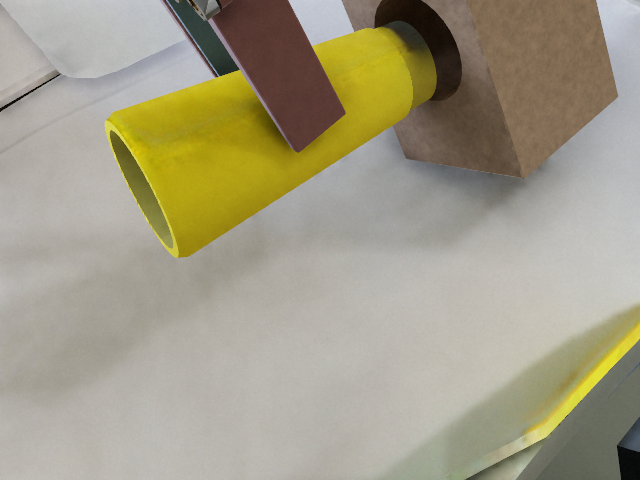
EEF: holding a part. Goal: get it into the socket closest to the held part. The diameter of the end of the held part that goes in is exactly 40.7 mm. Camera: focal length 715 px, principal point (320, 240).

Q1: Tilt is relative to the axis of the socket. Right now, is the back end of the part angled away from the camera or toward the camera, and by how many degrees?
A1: Away from the camera, 3 degrees
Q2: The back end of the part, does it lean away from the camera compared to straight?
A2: Yes
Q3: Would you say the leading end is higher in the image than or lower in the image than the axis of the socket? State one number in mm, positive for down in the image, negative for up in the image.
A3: +2
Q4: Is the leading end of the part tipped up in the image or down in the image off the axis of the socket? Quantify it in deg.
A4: down, 9°
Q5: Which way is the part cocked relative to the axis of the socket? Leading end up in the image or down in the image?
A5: down
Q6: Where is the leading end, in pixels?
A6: (409, 61)
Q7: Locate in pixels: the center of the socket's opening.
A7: (416, 49)
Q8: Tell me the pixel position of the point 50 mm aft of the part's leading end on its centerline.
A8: (299, 114)
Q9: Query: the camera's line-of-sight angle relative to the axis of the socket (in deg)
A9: 54°
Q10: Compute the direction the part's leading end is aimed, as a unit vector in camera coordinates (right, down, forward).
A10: [0.83, -0.46, 0.32]
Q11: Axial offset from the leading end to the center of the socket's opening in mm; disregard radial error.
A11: 5 mm
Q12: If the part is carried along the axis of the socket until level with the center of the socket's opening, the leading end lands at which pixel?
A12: (418, 55)
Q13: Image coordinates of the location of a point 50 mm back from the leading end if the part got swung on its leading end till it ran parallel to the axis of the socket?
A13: (312, 131)
